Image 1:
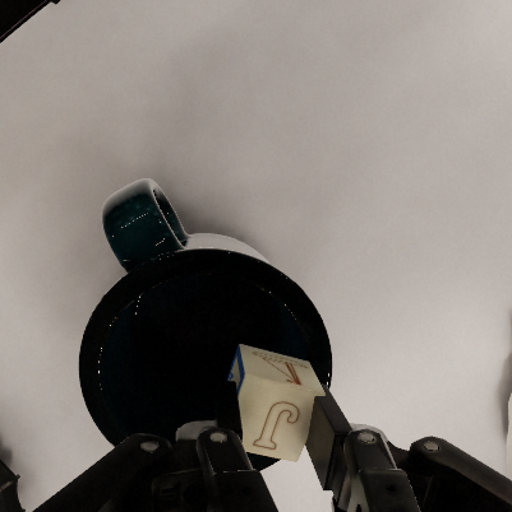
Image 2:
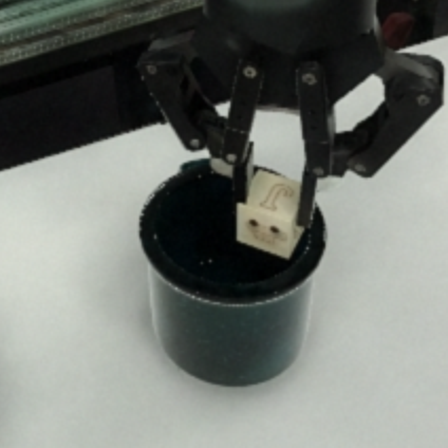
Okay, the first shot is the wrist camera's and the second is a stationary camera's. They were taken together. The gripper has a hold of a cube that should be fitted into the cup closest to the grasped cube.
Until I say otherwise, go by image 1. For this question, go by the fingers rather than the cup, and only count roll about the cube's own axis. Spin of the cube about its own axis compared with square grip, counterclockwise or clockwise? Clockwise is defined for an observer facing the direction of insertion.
Clockwise
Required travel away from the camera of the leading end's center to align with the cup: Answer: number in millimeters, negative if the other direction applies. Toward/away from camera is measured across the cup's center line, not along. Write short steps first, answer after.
Image 1: leading end at (263, 384), cup at (205, 379)
Image 2: leading end at (272, 231), cup at (230, 223)
Let g be the gap along the axis, d the offset away from image 1's camera, and s the offset to the right in image 1
s ≈ 22.2 mm
In image 1 it looks 2.9 mm out along the axis: 0.41 g + 0.9 d - 0.13 s = 2.9
In image 2 it looks -3.5 mm out along the axis: 0.68 g - 0.73 d + 0.03 s = -3.5
Solving: g = 0.5 mm, d = 6.2 mm
Final answer: -6.2
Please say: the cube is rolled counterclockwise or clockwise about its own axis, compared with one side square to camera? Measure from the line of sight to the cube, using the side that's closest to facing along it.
Clockwise
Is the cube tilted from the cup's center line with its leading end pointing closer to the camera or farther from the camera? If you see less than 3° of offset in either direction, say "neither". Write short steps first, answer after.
Leading end at (263, 384)
20 mm back along its center line: (269, 408)
If it were straight, that would be at (269, 407)
The difference has a component of 0.4 px farther from the camera
At about 2.41 px/mm, that's 0.4 / 2.41 = 0.2 mm
Its rear end leans asin(0.2 / 20) = 1° that way, so its leading end points closer to the camera
Final answer: neither
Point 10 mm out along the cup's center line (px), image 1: (206, 390)
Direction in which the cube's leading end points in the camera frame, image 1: [0.02, -0.32, 0.95]
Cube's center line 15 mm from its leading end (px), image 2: (273, 213)
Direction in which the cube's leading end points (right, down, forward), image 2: [0.13, 0.77, 0.62]
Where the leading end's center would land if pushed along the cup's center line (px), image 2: (272, 232)
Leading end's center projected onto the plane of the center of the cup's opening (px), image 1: (263, 384)
